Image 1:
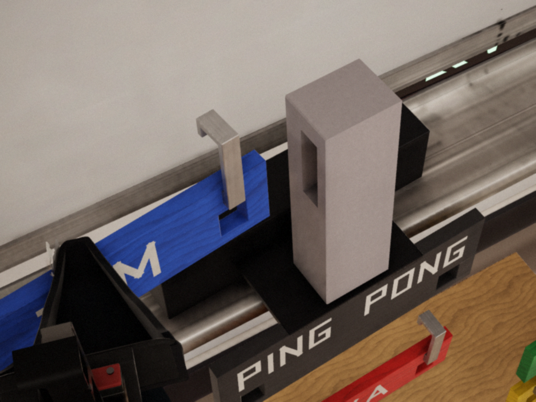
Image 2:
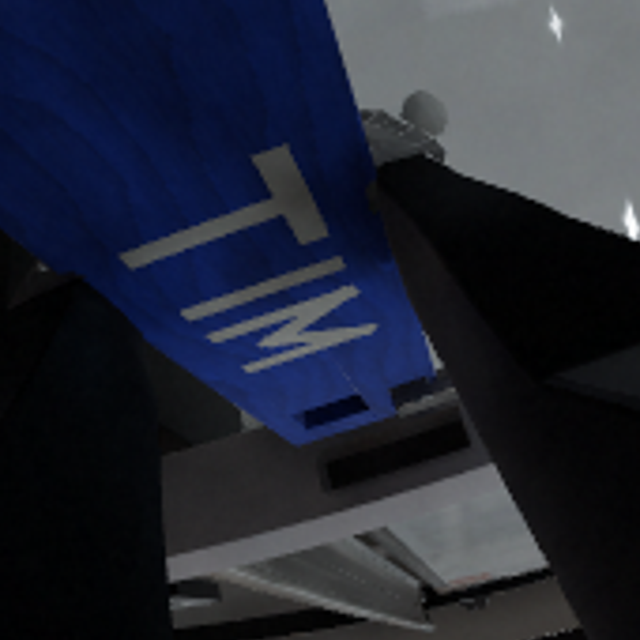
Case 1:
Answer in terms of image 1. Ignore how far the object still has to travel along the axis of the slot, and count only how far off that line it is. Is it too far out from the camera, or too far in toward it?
Too far out from the camera, 4.6 mm.
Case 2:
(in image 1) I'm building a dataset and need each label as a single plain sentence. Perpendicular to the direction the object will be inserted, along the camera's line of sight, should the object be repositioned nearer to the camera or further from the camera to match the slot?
It should be repositioned nearer to the camera.
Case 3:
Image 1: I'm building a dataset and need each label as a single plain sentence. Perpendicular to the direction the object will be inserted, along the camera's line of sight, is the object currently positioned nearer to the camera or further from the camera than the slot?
It is positioned further from the camera.
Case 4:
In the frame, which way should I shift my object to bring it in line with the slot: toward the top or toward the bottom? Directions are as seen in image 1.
bottom
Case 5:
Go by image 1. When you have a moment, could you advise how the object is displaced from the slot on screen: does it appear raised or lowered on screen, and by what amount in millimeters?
Raised, 4.1 mm
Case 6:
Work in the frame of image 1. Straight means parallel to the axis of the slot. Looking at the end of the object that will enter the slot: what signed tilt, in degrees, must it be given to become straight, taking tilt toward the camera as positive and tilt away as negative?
3°
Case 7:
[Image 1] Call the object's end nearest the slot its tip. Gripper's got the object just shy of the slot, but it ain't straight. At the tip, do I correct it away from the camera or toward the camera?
Toward
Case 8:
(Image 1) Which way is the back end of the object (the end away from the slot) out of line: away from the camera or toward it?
Toward it
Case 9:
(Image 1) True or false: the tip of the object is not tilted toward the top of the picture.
False
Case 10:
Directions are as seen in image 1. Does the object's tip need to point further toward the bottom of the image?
Yes
